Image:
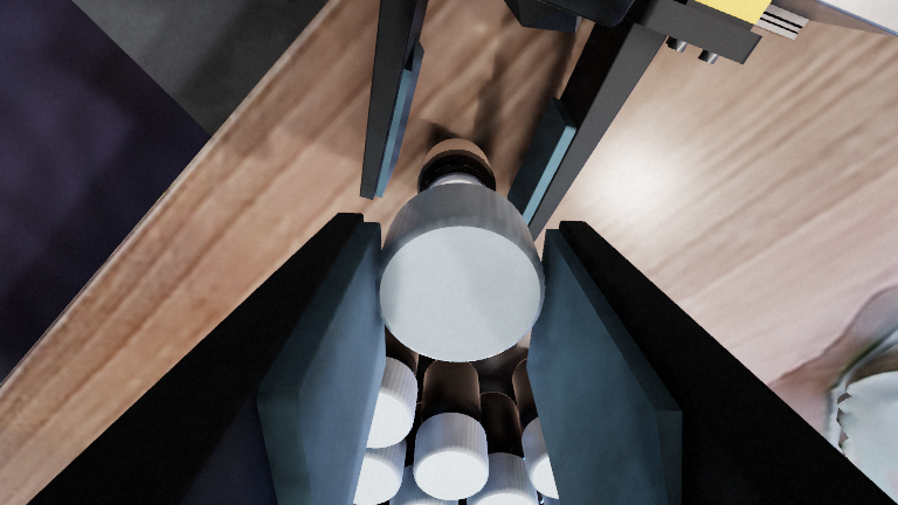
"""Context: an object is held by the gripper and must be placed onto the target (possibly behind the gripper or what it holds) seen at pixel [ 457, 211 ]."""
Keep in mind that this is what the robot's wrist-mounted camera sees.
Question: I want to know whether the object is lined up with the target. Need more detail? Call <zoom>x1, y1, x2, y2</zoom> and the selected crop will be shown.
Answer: <zoom>330, 90, 580, 340</zoom>
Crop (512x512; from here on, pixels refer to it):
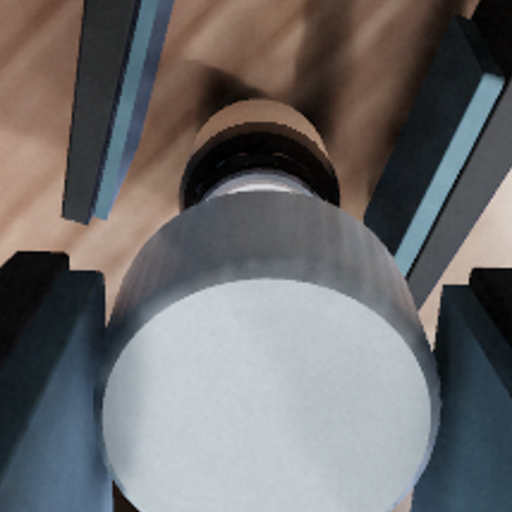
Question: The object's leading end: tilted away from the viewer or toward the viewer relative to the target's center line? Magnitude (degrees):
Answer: 4° toward
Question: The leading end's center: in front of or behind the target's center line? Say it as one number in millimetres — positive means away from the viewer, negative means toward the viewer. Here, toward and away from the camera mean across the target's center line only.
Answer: -2
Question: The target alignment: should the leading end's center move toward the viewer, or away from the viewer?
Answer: Away
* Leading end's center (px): x=262, y=331
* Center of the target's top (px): x=261, y=249
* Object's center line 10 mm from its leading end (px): x=264, y=387
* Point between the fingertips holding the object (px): x=261, y=430
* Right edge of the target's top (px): x=328, y=246
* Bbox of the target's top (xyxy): [194, 183, 327, 310]
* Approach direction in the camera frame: [0.01, -0.40, 0.92]
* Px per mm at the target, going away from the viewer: 7.5
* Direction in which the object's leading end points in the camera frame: [0.01, -0.46, 0.89]
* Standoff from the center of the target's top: 31 mm
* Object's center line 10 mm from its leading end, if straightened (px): x=264, y=380
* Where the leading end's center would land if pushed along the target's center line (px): x=259, y=233
